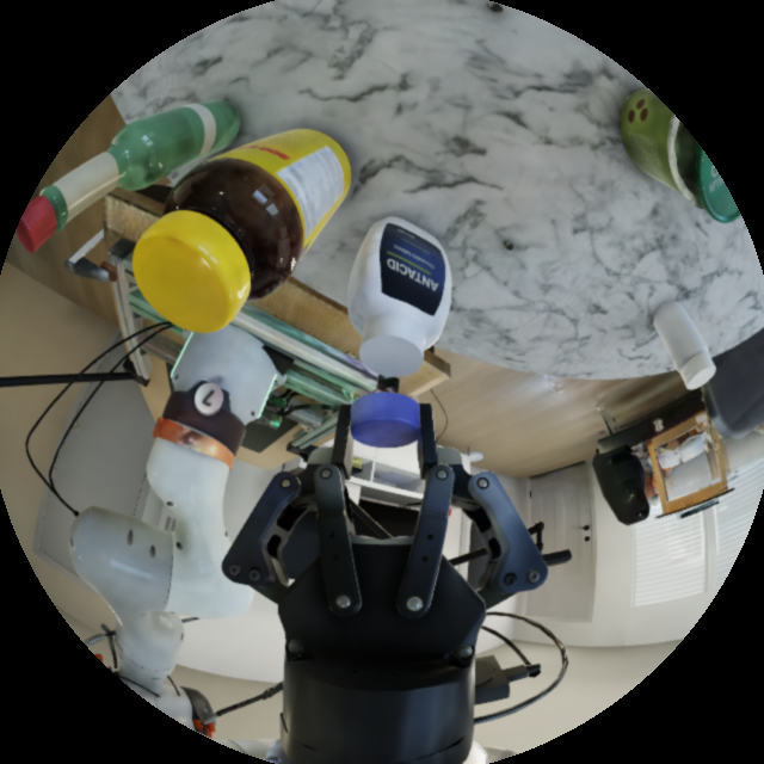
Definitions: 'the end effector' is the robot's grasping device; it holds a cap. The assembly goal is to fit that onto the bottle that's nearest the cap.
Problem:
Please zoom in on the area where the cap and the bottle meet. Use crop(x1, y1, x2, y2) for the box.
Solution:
crop(300, 270, 480, 450)
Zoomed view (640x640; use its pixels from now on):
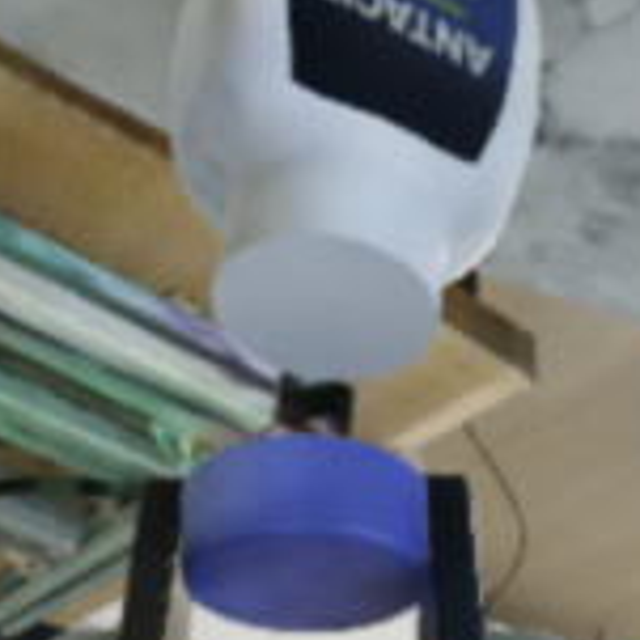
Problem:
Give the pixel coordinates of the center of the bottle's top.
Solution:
(324, 314)
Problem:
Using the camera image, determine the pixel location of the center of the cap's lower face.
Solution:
(306, 501)
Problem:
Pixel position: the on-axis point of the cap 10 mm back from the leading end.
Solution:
(305, 558)
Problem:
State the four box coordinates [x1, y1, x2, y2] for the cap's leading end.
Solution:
[182, 432, 431, 555]
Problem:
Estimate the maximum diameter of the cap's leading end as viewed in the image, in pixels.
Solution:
250 px
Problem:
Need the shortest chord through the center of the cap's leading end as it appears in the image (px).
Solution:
123 px
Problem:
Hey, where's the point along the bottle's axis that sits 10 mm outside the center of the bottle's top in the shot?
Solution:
(316, 368)
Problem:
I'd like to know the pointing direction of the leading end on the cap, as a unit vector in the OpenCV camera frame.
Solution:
[0.02, -0.82, 0.57]
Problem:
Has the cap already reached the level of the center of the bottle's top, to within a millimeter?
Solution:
No
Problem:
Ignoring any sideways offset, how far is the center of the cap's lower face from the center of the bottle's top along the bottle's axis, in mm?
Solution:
22 mm
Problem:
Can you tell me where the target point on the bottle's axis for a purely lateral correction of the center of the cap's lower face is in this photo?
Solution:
(307, 437)
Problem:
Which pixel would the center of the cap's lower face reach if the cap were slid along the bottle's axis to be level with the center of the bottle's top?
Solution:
(321, 386)
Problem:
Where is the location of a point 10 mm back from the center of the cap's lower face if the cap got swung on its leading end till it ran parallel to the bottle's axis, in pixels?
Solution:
(298, 558)
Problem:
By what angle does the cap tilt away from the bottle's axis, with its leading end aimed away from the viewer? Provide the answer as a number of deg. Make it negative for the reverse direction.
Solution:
2
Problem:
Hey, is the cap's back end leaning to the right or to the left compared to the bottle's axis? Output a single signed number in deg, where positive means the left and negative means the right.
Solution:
-6
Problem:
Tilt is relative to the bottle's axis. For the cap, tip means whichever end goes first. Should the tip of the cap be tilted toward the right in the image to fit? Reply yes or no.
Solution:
yes
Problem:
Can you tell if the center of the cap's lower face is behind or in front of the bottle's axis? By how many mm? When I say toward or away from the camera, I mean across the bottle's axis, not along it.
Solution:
Behind, 19 mm
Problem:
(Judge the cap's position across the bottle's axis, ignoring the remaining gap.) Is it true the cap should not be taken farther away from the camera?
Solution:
Yes
